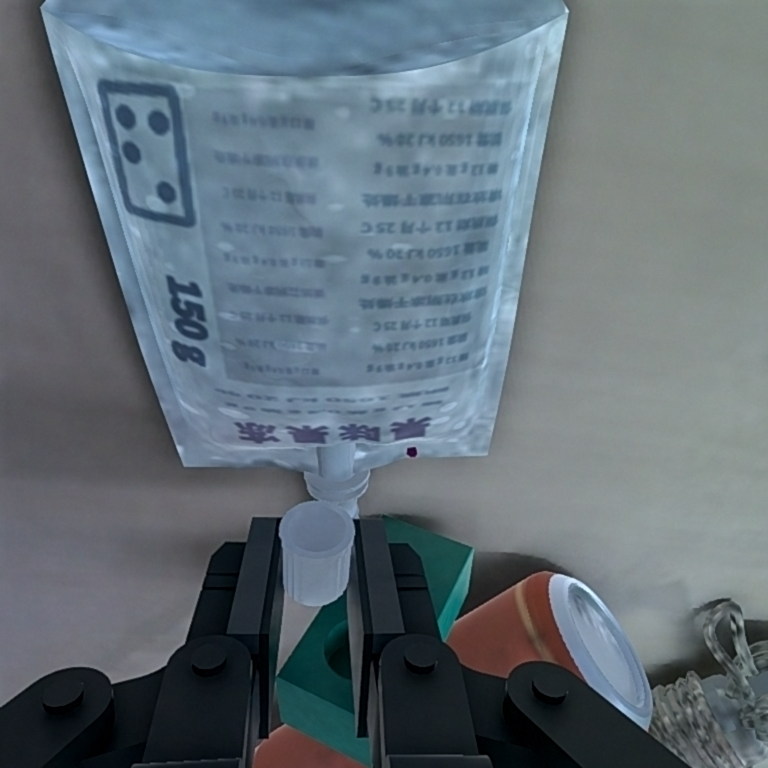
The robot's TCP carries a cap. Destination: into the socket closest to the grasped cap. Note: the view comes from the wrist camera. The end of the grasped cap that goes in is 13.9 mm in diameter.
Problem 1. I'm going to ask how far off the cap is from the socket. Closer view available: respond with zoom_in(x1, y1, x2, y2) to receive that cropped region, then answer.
zoom_in(190, 450, 460, 720)
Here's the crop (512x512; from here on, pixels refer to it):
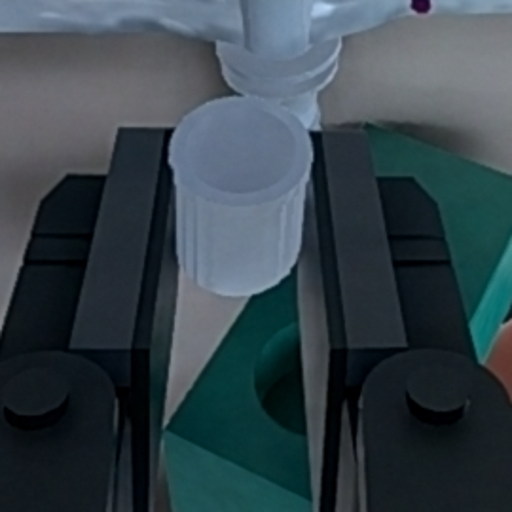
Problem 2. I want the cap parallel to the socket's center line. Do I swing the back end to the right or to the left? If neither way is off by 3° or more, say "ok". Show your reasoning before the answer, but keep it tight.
Leading end at [237, 249]
10 mm back along its center line: [239, 192]
If it were straight, that would be at [233, 190]
The difference has a component of 6.1 px to the right
At about 9.34 px/mm, that's 6.1 / 9.34 = 0.7 mm
Its back end leans asin(0.7 / 10) = 4° that way, so its leading end points to the left
=> Left
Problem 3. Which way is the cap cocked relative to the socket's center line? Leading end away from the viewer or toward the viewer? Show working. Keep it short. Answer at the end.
Leading end at [237, 249]
10 mm back along its center line: [239, 192]
If it were straight, that would be at [233, 190]
The difference has a component of 2.0 px toward the viewer
At about 7.28 px/mm, that's 2.0 / 7.28 = 0.3 mm
Its back end leans asin(0.3 / 10) = 2° that way, so its leading end points away from the viewer
=> Away
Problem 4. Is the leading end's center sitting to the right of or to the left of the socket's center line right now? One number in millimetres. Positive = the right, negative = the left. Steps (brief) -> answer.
Leading end at [237, 249], socket at [320, 374]
Gap along the axis ≈ 24.4 mm
Pushed straight in, it lands at [246, 375]
Its miss has a component of 73.7 px to the left
Scale that way ≈ 8.1 px/mm
Offset = 73.7 / 8.1 = 9.1 mm
=> -9.1
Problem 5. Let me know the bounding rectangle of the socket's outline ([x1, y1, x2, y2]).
[254, 316, 386, 437]
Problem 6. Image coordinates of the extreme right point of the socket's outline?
[386, 369]
